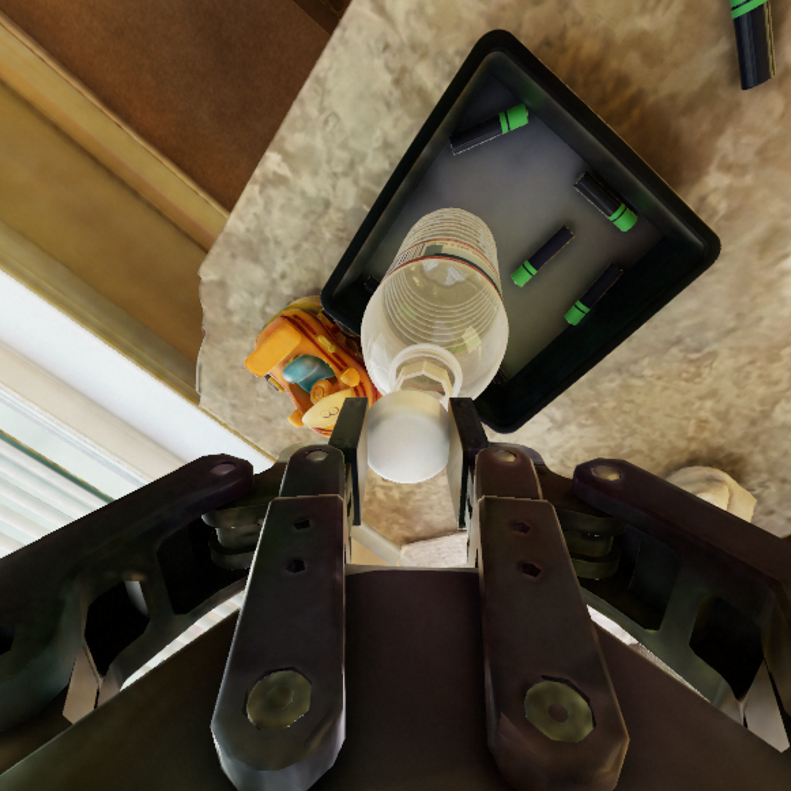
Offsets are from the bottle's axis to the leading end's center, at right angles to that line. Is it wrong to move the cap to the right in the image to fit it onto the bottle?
No
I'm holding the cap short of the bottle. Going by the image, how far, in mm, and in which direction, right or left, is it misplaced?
2.5 mm, left
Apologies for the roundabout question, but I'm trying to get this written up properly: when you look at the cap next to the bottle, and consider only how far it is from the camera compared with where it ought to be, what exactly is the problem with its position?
It's too close to the camera
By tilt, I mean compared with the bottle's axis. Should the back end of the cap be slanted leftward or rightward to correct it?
It should be slanted leftward.
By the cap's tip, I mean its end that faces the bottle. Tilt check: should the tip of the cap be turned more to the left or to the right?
right
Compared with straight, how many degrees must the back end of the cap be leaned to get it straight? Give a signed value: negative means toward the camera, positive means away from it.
+5°
